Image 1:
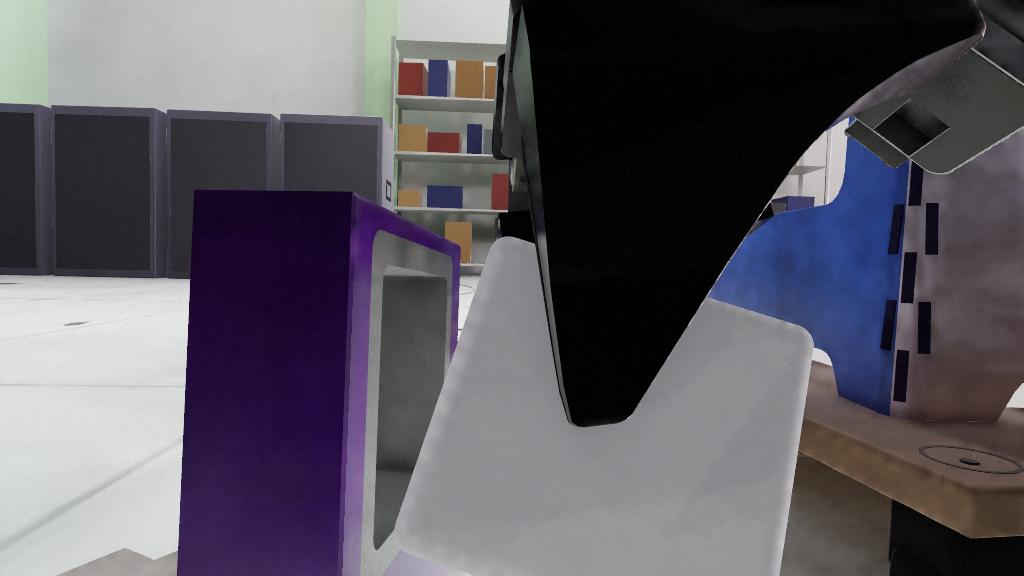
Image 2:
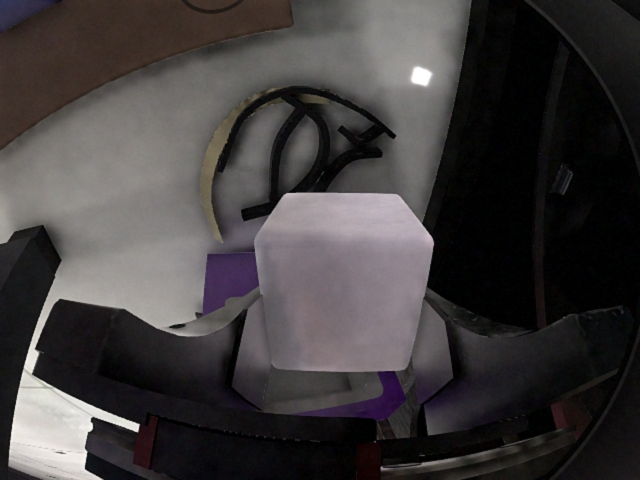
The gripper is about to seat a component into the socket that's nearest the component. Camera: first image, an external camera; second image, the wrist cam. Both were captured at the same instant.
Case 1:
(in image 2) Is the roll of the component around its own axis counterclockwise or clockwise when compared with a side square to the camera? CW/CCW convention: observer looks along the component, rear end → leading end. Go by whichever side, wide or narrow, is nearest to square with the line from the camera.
Counterclockwise

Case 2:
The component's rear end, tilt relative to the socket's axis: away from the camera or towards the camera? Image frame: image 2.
Away

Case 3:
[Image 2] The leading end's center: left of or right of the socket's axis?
Right

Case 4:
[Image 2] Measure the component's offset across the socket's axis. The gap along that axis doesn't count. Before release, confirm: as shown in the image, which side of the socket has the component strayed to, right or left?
Right

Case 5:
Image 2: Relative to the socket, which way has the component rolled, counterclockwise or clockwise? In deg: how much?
Clockwise, 16.9°

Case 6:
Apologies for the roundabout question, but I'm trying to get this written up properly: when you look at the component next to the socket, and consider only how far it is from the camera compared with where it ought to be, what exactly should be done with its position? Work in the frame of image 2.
Move it closer to the camera

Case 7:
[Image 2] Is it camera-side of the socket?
No.

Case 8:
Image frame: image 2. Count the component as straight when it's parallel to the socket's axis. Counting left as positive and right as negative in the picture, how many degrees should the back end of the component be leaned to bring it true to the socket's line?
-10.5°
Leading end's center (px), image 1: (451, 393)
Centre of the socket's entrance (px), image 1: (417, 388)
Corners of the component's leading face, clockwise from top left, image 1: (494, 231), (487, 309), (419, 514), (387, 542)
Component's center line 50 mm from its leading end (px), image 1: (638, 453)
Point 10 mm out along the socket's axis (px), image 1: (450, 389)
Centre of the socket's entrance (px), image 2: (297, 345)
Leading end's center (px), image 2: (340, 331)
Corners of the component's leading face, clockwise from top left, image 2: (290, 298), (388, 299), (406, 372), (273, 370)
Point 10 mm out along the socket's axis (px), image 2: (298, 336)
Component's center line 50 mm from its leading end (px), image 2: (342, 254)
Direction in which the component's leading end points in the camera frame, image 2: [0.01, 0.92, 0.39]
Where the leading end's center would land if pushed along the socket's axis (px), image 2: (335, 344)
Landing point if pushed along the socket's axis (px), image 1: (393, 390)

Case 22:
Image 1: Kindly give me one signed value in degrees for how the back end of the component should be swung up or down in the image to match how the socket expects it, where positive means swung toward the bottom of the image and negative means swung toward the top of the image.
-14.6°

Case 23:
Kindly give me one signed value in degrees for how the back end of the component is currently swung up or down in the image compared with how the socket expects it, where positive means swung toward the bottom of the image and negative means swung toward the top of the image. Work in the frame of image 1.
+14.6°
